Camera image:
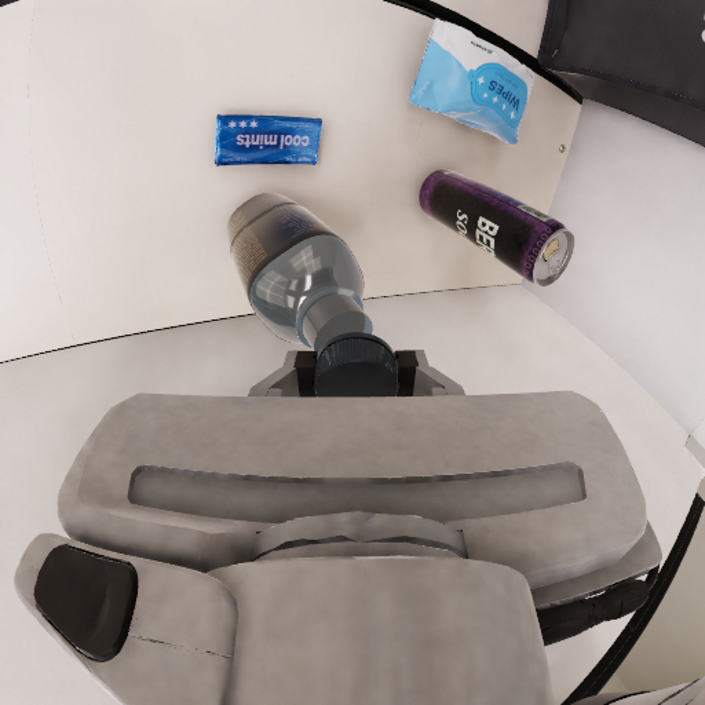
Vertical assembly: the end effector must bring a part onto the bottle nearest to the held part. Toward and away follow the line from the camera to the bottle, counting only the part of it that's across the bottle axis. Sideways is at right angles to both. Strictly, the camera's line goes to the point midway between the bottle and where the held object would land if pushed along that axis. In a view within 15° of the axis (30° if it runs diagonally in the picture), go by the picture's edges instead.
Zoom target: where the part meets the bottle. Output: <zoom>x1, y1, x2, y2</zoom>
<zoom>280, 280, 420, 420</zoom>
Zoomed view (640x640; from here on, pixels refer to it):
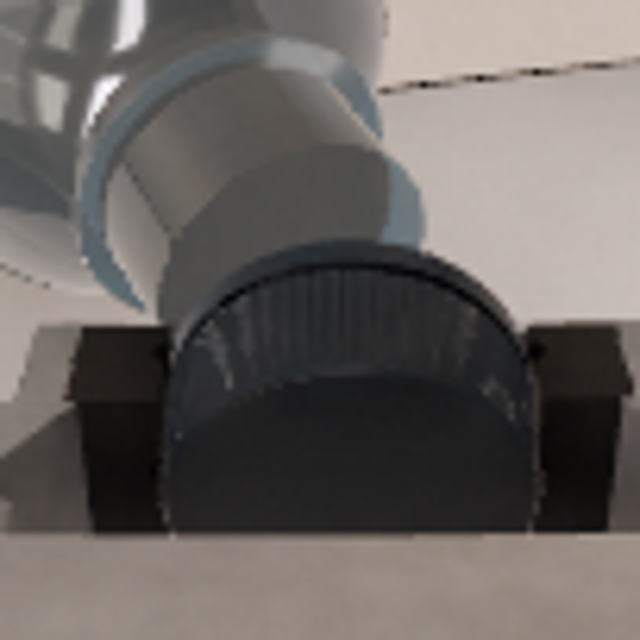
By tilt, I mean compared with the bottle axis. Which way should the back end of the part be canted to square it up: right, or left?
It should be canted right.
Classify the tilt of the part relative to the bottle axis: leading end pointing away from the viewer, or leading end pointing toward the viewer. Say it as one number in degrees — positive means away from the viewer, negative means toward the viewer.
16.2
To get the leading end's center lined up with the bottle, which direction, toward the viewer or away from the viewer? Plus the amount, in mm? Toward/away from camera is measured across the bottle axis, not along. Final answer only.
Toward, 7.1 mm
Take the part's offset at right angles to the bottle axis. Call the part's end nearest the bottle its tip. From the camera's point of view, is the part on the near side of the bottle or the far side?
The far side.
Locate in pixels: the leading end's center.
[349, 386]
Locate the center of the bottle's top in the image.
[294, 269]
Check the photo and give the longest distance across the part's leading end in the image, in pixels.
359 px
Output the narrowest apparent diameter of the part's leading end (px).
271 px
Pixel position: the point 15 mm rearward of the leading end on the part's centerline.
[350, 483]
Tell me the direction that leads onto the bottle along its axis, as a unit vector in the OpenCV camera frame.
[-0.45, -0.62, 0.65]
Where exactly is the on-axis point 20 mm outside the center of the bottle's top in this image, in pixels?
[380, 386]
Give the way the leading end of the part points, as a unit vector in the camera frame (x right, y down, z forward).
[0.00, -0.63, 0.77]
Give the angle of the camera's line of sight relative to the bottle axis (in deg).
47.1 deg
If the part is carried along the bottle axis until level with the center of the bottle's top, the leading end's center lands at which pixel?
[300, 317]
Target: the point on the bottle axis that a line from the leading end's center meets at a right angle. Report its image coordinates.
[344, 337]
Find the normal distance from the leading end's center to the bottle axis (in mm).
7.5 mm
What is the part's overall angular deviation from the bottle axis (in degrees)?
27.1 deg
